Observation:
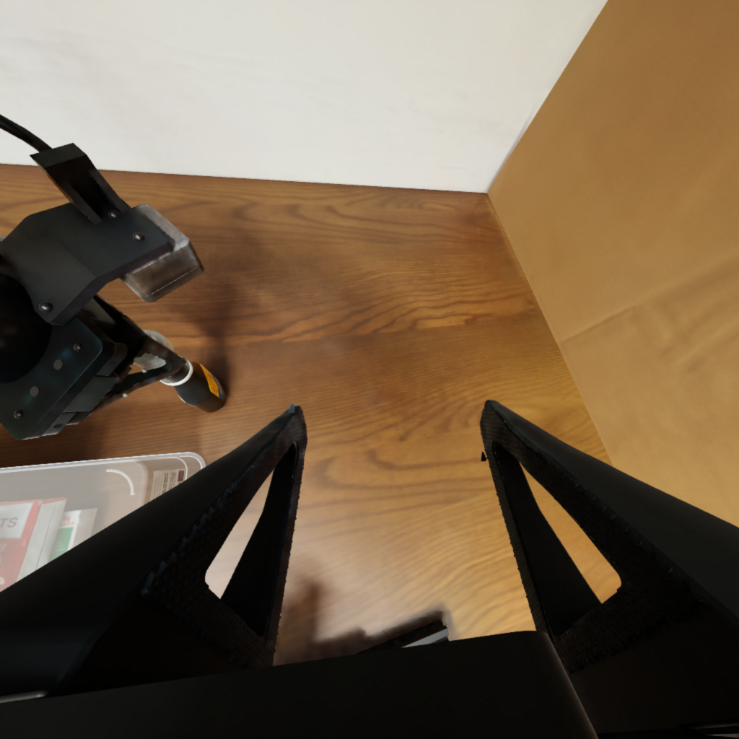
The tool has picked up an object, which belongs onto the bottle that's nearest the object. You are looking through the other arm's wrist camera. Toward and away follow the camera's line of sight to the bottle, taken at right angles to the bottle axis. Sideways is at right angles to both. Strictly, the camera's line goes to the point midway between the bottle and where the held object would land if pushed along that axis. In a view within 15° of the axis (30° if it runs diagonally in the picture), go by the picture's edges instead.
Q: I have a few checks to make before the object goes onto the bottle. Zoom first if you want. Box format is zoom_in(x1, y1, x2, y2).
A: zoom_in(120, 320, 220, 420)
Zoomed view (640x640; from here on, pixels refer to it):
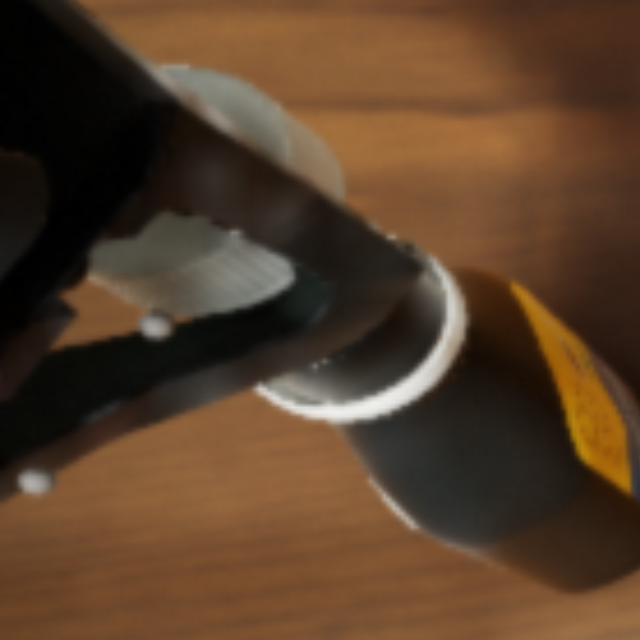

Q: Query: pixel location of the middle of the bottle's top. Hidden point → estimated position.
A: (303, 292)

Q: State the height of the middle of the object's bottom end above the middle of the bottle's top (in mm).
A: 26.6 mm

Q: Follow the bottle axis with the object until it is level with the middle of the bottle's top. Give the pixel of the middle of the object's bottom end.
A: (318, 281)

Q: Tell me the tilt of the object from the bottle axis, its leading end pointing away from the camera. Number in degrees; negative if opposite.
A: -1

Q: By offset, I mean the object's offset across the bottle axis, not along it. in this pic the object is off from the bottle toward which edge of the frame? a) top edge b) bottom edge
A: a

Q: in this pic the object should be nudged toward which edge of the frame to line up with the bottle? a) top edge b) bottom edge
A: b

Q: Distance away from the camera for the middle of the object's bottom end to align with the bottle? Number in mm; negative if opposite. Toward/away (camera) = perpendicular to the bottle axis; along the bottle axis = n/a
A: +0.3

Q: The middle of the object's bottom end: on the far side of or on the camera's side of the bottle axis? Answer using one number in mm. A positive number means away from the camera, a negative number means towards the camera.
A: -0.3
